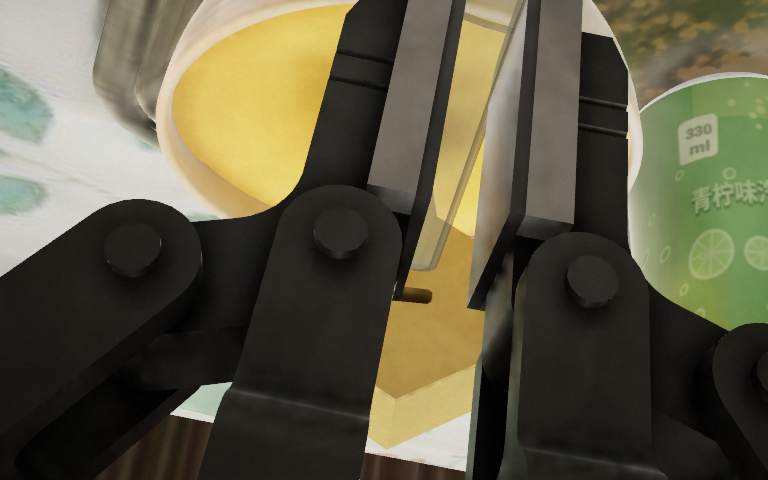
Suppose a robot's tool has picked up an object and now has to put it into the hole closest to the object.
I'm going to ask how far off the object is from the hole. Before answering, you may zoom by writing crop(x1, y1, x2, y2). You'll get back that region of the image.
crop(360, 250, 480, 370)
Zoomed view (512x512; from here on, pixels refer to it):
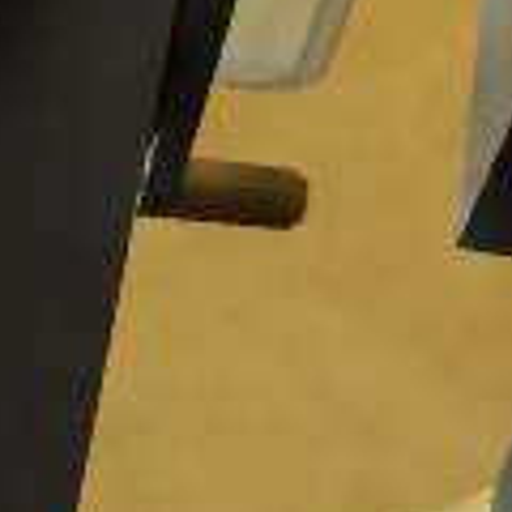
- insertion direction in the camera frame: [-0.05, 0.49, 0.87]
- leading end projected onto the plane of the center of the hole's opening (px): [179, 216]

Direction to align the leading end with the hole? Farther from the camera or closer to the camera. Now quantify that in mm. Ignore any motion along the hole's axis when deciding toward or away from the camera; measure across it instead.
farther, 1.6 mm

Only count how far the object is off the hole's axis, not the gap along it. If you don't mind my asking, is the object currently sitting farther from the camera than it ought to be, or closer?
closer
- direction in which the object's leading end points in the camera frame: [-0.12, 0.46, 0.88]
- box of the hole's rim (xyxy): [65, 149, 308, 230]

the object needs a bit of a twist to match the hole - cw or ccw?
ccw

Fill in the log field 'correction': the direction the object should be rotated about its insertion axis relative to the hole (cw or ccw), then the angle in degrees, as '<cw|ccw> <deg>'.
ccw 12

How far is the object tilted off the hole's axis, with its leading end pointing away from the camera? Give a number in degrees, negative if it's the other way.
1
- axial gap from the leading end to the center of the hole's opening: 15.6 mm
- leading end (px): [201, 72]
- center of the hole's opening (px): [187, 188]
